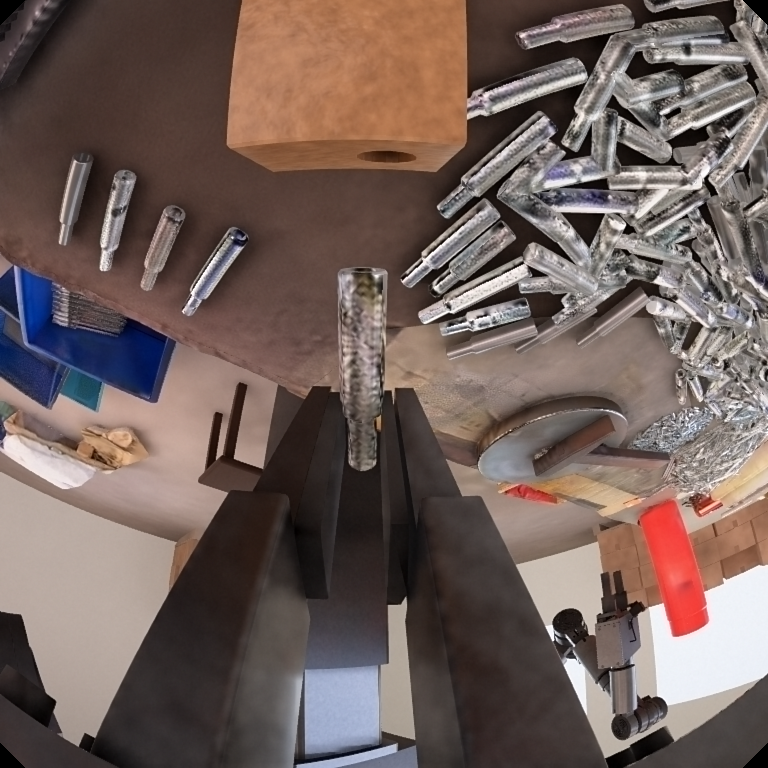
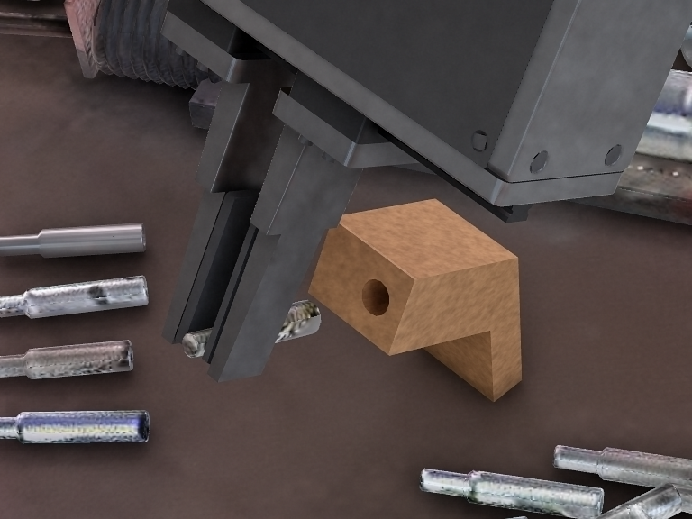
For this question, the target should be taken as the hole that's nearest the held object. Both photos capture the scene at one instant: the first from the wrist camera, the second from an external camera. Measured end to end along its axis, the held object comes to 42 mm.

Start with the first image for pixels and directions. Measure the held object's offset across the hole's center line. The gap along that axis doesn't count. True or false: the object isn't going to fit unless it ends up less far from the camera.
True

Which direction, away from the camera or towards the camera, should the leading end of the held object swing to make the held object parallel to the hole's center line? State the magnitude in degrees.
away, 1°

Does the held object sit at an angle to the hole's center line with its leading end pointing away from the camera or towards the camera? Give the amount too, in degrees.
towards, 1°

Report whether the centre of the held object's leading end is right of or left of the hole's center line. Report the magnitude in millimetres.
left, 3.5 mm

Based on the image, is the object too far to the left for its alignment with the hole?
Yes

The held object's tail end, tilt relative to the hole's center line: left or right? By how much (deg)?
0°
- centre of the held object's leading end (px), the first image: (362, 269)
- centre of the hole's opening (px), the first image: (386, 157)
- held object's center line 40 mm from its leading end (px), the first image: (362, 456)
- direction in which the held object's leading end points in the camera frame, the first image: [0.02, -0.91, -0.42]
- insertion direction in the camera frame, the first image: [0.03, -0.91, -0.40]
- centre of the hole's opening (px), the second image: (375, 297)
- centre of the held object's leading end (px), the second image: (309, 316)
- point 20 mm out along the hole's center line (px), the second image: (322, 309)
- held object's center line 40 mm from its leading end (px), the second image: (195, 344)
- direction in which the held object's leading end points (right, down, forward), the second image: [0.68, -0.15, 0.71]
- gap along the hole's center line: 19.6 mm
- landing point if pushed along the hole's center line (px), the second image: (361, 305)
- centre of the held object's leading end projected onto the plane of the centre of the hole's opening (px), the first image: (365, 161)

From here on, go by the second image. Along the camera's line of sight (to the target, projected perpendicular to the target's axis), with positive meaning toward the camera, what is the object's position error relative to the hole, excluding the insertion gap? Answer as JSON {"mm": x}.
{"mm": -5.6}

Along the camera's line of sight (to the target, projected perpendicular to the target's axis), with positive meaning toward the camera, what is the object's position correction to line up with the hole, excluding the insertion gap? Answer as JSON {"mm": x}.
{"mm": 5.6}
